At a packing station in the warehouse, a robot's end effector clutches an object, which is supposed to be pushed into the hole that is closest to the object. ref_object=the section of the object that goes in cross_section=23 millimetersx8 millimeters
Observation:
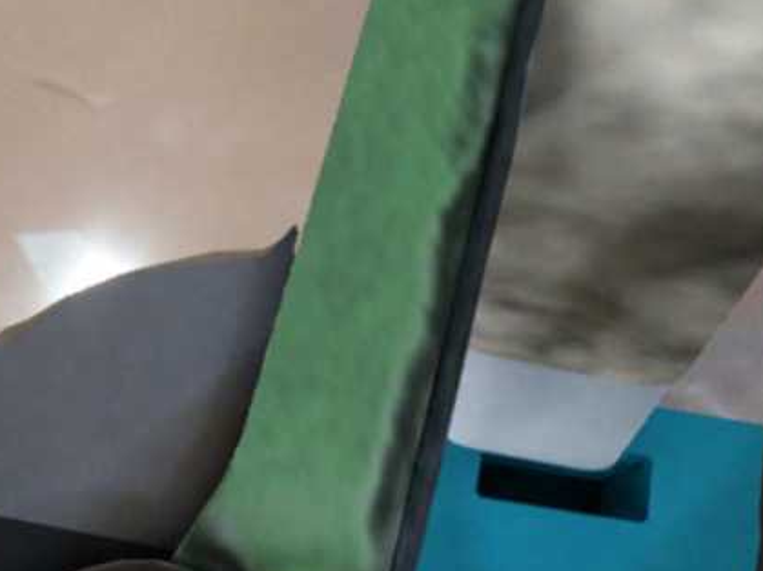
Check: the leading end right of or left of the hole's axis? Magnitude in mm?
left, 5.7 mm
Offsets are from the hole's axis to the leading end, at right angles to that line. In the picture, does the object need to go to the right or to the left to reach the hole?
It needs to go to the right.
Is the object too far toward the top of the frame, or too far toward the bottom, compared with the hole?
Too far toward the top
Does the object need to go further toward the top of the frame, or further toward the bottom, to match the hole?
Further toward the bottom
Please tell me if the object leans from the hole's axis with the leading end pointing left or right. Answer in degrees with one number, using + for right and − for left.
3
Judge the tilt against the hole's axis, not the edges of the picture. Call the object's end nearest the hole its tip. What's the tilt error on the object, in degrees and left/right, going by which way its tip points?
3° right
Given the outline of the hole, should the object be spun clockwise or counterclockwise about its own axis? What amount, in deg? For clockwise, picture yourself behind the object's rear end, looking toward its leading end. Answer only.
counterclockwise, 2°
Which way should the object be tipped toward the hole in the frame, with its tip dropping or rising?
rising
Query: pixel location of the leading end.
(529, 429)
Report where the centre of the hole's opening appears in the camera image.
(565, 476)
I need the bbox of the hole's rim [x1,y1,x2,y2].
[474, 428, 653, 524]
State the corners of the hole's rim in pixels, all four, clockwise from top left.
(485, 428), (653, 456), (647, 524), (474, 496)
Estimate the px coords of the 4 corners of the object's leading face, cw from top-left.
(462, 386), (605, 414), (597, 473), (450, 445)
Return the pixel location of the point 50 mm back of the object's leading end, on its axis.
(580, 297)
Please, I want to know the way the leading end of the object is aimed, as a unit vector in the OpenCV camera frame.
[-0.12, 0.51, 0.85]
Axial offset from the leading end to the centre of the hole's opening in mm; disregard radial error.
Can't tell exactly when looking along the axis: about 0 to 8 mm. A look from the side would help.
